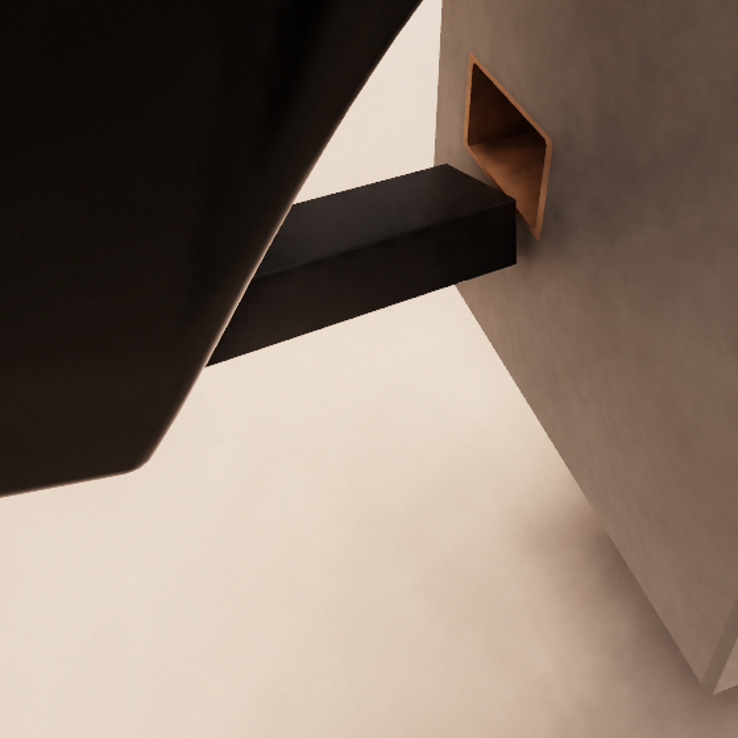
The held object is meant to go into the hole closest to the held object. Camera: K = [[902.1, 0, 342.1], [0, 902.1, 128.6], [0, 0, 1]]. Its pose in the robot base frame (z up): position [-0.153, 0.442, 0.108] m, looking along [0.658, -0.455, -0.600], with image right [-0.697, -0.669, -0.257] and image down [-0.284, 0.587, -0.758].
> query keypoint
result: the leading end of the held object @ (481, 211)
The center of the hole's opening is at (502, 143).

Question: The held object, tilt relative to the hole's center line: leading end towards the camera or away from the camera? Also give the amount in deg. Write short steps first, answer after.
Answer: If it were straight, the held object would be seen about 68° from end-on
It's seen about 58° from end-on
Its back end leans 68 - 58 = 10° towards the camera, so its leading end points away from the camera
Answer: away, 10 degrees
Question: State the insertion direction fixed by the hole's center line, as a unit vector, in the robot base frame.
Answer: [-0.45, -0.86, -0.26]
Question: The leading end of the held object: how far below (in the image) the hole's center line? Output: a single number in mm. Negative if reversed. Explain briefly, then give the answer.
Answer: Leading end at (481, 211), hole at (502, 143)
Gap along the axis ≈ 1.7 mm
Pushed straight in, it lands at (496, 207)
Its miss has a component of 62.0 px down in the image
Scale that way ≈ 10.13 px/mm
Offset = 62.0 / 10.13 = 6.1 mm
Answer: 6.1
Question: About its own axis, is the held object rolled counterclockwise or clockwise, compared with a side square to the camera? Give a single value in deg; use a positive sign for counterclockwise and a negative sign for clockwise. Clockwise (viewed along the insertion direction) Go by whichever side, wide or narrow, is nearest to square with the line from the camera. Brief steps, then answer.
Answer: Across its leading end, its midline runs from (480, 179) to (481, 242)
Square to the camera, that would run from (470, 178) to (491, 244)
So it's rolled about 29° clockwise
Answer: -29
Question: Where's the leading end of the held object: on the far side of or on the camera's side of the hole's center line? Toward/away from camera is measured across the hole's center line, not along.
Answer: far side
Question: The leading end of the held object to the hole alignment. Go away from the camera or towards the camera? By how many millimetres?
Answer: towards, 5.2 mm
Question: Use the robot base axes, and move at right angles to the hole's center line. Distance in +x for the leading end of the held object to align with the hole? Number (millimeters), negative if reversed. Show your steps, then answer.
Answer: Move down in the image ≈ -6.1 mm, along [-0.48, 0.47, -0.74]
Move away from the camera ≈ -5.2 mm, along [0.75, -0.21, -0.62]
x: -6.1 × -0.48 + -5.2 × 0.75 = -1.0 mm
Answer: -1.0
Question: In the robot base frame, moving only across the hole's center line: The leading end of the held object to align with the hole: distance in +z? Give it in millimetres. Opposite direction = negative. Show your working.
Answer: Move down in the image ≈ -6.1 mm, along [-0.48, 0.47, -0.74]
Move away from the camera ≈ -5.2 mm, along [0.75, -0.21, -0.62]
z: -6.1 × -0.74 + -5.2 × -0.62 = 7.7 mm
Answer: 7.7
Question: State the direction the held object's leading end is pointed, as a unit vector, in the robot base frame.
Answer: [-0.28, -0.90, -0.32]
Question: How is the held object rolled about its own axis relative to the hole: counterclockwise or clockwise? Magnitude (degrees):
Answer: counterclockwise, 15 degrees
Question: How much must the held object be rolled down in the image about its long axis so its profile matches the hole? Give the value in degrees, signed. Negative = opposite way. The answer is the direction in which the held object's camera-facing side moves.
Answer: 15
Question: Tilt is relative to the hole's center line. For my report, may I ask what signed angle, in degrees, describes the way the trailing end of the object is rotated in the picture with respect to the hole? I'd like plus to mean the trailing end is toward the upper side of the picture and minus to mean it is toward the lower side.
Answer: -3°
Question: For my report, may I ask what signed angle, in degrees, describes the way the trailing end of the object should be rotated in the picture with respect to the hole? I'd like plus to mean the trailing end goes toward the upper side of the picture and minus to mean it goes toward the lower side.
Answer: +3°
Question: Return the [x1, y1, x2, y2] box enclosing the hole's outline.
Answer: [466, 60, 547, 231]
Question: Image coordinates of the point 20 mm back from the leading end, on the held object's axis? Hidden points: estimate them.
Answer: (302, 264)
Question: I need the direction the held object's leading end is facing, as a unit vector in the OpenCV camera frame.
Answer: [0.89, -0.21, 0.42]
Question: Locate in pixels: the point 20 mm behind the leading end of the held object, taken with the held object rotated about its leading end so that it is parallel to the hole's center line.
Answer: (290, 254)
